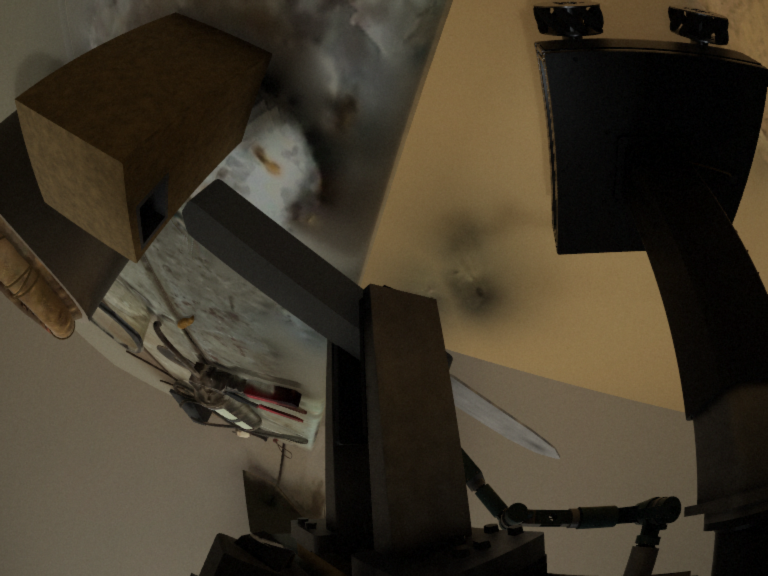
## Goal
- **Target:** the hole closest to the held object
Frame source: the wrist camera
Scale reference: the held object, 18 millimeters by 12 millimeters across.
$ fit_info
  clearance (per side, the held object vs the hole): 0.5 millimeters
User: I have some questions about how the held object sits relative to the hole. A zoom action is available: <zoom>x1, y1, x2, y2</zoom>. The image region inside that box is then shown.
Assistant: <zoom>120, 60, 390, 330</zoom>
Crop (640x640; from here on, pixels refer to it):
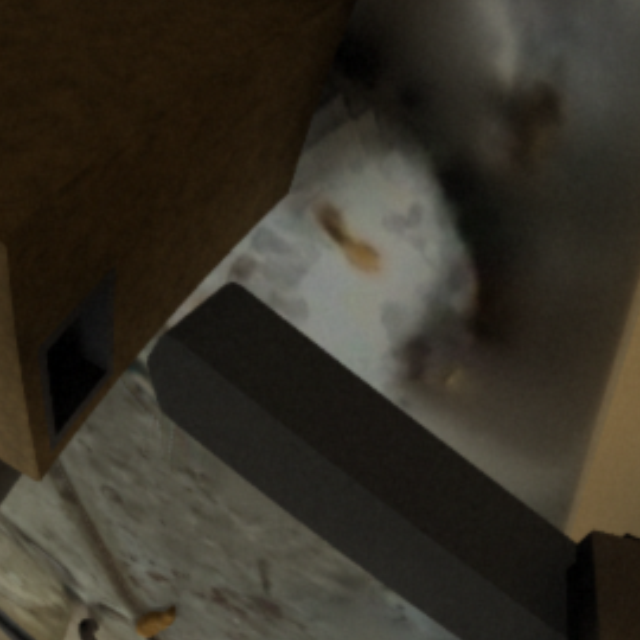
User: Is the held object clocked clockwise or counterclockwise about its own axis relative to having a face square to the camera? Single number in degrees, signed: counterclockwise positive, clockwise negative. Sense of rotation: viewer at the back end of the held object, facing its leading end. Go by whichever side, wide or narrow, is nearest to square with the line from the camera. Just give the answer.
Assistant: -31
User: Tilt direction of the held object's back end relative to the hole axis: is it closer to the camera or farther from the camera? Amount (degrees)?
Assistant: 5° closer
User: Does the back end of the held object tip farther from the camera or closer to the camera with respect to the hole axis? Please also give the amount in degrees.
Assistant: 5° closer
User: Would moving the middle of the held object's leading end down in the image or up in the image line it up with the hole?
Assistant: down
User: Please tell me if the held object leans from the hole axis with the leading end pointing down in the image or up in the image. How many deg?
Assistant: 8° up
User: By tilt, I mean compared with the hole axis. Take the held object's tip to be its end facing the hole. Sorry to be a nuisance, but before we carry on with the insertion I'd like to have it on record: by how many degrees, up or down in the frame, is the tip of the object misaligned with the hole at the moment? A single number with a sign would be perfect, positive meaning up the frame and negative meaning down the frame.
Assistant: +8°
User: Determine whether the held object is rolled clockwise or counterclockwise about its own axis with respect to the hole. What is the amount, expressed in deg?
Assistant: 1° counterclockwise
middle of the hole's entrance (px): (79, 362)
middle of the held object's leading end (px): (177, 334)
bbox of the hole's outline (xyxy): [46, 284, 108, 436]
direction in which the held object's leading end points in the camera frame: [-0.78, -0.59, -0.20]
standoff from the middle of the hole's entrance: 10.6 mm
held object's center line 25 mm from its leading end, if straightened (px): (334, 421)
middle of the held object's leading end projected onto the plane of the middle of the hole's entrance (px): (116, 299)
